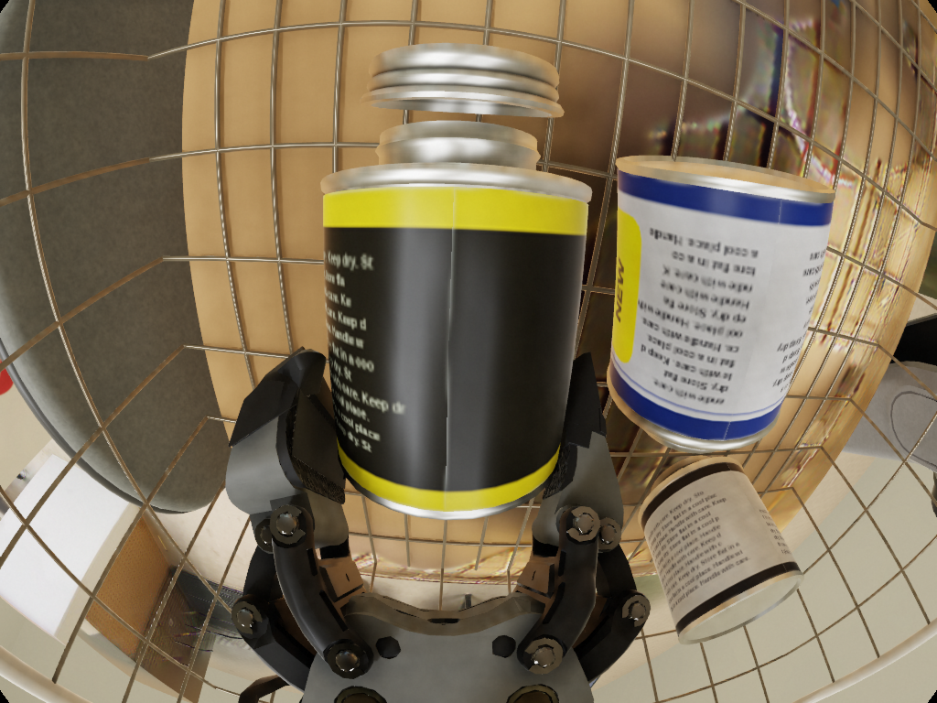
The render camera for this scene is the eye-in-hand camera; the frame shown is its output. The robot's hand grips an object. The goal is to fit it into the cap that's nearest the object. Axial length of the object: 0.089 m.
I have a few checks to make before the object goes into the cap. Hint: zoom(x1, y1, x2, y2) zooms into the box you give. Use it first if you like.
zoom(200, 0, 700, 500)
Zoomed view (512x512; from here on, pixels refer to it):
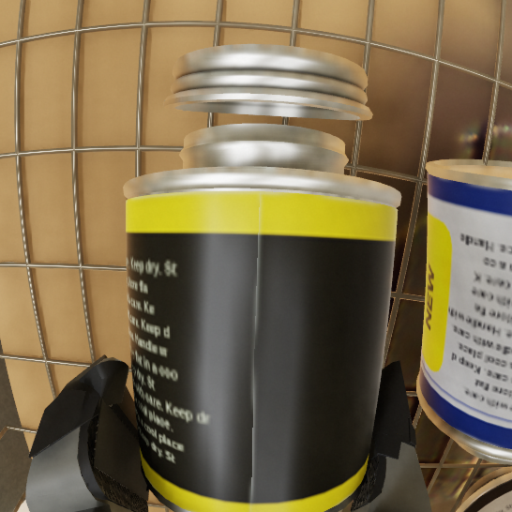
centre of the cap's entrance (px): (267, 110)
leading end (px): (264, 142)
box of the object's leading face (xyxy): [184, 123, 344, 155]
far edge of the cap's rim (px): (267, 115)
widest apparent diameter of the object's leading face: 160 px
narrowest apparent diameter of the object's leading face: 32 px
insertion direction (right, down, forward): [0.07, -0.86, -0.51]
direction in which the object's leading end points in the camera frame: [0.04, -0.95, -0.32]
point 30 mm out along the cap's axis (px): (260, 228)
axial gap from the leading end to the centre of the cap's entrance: 8.1 mm
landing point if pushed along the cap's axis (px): (266, 111)

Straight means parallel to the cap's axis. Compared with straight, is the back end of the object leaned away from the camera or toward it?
Toward the camera

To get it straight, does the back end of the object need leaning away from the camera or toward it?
Away from the camera

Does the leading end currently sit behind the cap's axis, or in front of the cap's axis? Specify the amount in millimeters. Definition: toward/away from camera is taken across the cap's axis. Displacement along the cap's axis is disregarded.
Hard to tell from this view: probably between 1.0 mm behind and 15.0 mm behind. A closer look or another angle would help.

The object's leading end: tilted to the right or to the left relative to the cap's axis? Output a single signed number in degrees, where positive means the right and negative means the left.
-1
